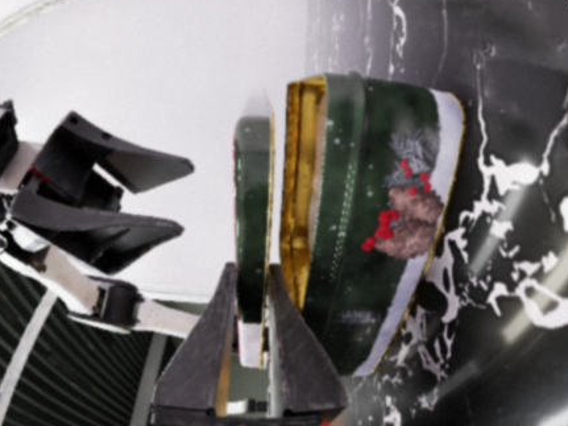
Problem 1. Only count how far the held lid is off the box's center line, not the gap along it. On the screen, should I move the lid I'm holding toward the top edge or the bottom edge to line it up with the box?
top
